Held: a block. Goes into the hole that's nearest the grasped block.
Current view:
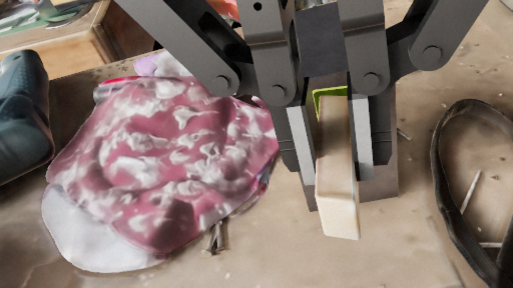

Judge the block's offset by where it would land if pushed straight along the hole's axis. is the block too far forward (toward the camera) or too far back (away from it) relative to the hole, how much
too far forward, 2 mm
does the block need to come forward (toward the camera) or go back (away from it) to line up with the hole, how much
back, 2 mm
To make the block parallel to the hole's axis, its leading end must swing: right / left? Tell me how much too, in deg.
8° left
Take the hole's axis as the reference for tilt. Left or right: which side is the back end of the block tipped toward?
Left
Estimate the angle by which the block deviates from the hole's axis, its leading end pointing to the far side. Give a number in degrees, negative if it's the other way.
10
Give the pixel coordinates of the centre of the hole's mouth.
[338, 109]
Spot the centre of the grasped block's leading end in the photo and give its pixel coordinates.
[337, 110]
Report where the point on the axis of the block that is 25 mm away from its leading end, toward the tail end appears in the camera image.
[336, 144]
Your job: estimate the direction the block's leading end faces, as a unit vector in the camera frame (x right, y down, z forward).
[0.16, -0.62, 0.77]
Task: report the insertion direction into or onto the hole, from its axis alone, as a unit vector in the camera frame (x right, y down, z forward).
[-0.04, -0.72, 0.69]
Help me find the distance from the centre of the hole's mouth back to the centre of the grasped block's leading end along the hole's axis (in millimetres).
3
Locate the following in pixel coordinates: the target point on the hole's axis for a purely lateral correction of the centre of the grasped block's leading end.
[339, 113]
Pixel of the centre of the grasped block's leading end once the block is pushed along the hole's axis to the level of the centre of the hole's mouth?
[336, 106]
